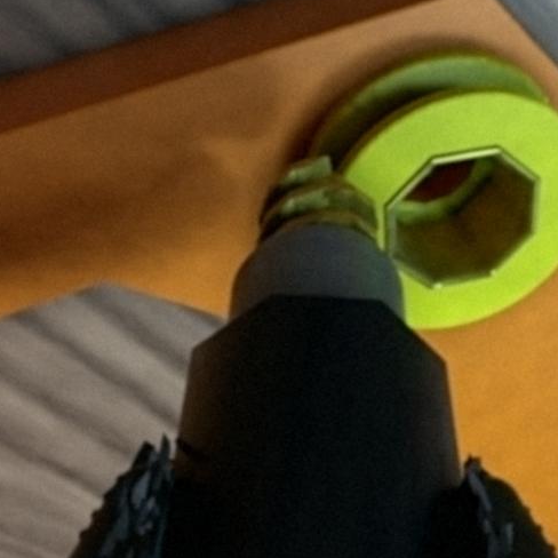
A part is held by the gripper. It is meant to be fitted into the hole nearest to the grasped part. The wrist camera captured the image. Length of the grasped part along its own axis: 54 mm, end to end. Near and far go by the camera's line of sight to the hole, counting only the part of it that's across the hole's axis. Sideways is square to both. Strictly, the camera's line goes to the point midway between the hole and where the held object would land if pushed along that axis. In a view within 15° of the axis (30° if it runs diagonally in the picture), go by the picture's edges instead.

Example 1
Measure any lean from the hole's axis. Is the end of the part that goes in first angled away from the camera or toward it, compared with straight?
away

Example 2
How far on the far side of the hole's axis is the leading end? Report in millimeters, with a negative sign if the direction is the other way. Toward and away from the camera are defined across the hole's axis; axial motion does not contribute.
-16

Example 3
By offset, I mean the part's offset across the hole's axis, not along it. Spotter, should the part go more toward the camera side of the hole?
No

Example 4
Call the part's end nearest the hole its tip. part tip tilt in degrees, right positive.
12

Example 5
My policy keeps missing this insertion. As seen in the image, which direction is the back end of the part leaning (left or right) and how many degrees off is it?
Left, 12 degrees

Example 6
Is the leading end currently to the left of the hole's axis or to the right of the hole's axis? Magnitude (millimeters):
13 mm left

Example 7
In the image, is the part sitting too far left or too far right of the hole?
Left
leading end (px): (319, 200)
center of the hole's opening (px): (463, 221)
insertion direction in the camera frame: [-0.29, -0.47, 0.83]
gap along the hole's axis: 5 mm
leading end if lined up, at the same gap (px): (478, 246)
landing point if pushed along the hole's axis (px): (309, 174)
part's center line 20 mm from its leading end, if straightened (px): (369, 325)
